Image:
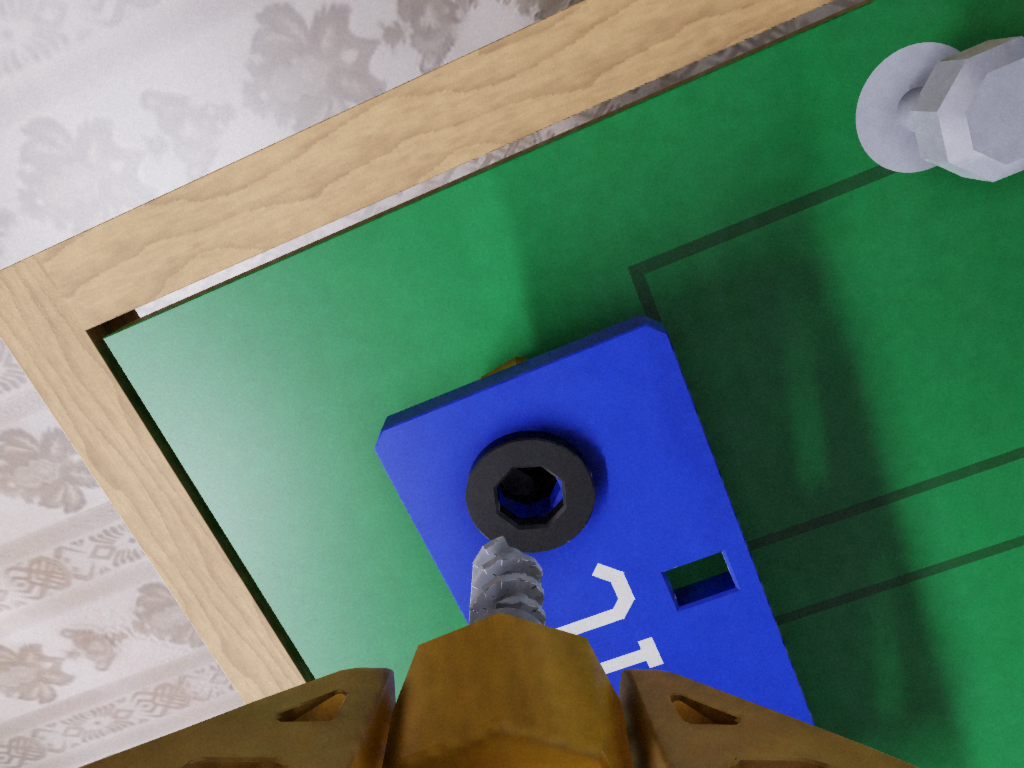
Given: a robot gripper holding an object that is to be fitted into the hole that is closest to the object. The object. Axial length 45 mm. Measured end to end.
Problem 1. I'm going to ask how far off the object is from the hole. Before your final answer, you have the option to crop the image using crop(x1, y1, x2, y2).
crop(270, 258, 780, 768)
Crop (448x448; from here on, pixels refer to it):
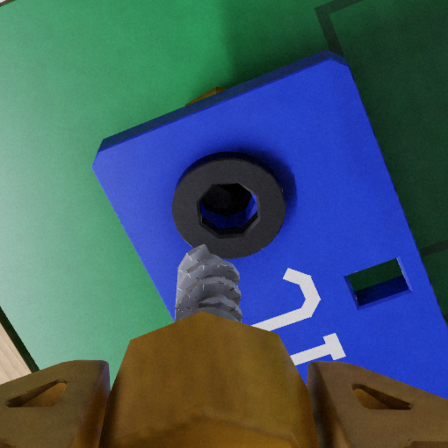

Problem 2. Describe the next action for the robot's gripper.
Move the object 3.8 mm right and 5.0 mm away from the camera. Then slide it straight in.
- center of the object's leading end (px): (208, 267)
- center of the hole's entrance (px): (228, 210)
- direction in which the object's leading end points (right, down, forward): [0.00, -0.35, 0.94]
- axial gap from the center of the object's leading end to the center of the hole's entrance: 29.2 mm
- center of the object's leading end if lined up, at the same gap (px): (230, 293)
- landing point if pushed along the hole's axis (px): (210, 189)
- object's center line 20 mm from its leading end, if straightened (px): (205, 347)
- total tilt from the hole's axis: 1.0°
